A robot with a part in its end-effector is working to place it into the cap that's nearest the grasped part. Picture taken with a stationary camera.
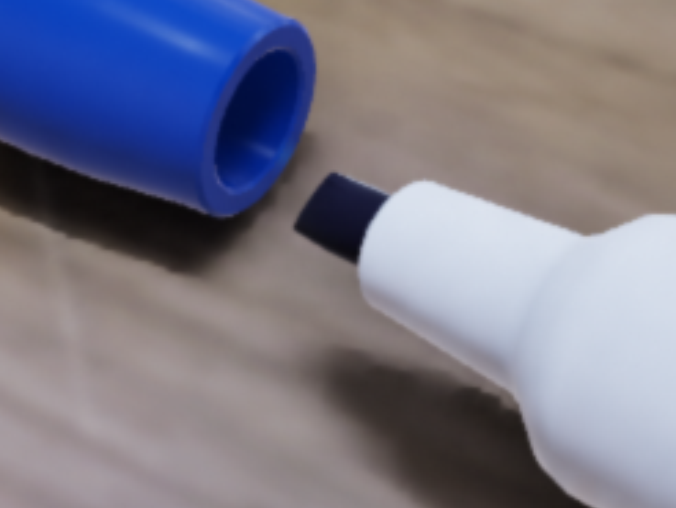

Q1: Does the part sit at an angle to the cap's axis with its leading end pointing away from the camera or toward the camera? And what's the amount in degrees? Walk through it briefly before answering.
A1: If it were straight, the part would be seen about 65° from end-on
It's seen about 55° from end-on
Its back end leans 65 - 55 = 10° toward the camera, so its leading end points away from the camera
Final answer: away, 10°

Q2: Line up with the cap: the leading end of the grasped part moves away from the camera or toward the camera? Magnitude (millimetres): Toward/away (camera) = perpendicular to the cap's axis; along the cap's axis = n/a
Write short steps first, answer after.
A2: Leading end at x=297, y=207, cap at x=260, y=120
Gap along the axis ≈ 9.4 mm
Pushed straight in, it lands at x=183, y=157
Its miss has a component of 56.0 px toward the camera
Scale that way ≈ 6.49 px/mm
Offset = 56.0 / 6.49 = 8.6 mm
Final answer: away, 8.6 mm

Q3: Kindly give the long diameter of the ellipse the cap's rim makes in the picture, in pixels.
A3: 148 px

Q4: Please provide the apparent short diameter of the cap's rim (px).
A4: 66 px

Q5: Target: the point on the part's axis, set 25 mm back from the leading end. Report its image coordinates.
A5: x=605, y=357

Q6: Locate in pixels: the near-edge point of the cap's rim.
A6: x=229, y=106

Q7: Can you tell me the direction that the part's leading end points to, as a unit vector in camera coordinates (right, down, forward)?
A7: [-0.74, -0.32, 0.60]

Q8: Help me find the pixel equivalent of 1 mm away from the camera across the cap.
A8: 6.2

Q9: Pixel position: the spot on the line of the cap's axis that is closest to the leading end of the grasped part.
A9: x=370, y=167

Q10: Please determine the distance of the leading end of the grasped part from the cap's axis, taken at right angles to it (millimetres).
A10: 9.7 mm
